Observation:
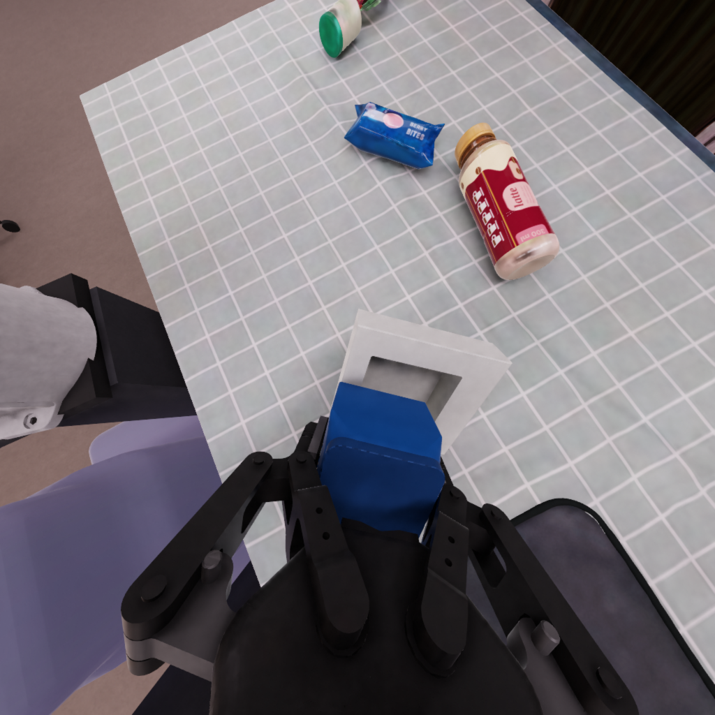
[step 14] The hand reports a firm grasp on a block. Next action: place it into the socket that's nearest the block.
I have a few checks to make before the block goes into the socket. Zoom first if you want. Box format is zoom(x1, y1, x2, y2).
zoom(260, 320, 530, 590)
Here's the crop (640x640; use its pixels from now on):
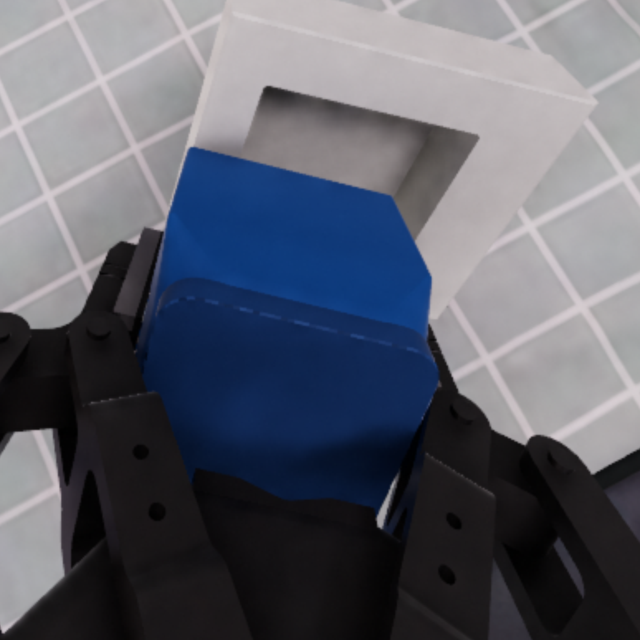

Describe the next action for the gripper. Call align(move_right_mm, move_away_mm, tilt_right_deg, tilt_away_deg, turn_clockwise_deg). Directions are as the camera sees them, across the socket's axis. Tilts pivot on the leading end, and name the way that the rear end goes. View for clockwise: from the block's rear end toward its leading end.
align(23.9, -13.2, -1, 15, 1)

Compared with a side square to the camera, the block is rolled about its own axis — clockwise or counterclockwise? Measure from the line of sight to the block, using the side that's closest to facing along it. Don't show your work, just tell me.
clockwise
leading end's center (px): (264, 258)
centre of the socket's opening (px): (335, 194)
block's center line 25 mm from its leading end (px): (265, 314)
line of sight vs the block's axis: 34°
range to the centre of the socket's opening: 17.4 cm
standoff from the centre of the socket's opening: 11.3 mm
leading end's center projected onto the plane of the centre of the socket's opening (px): (263, 231)
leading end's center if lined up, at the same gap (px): (340, 220)
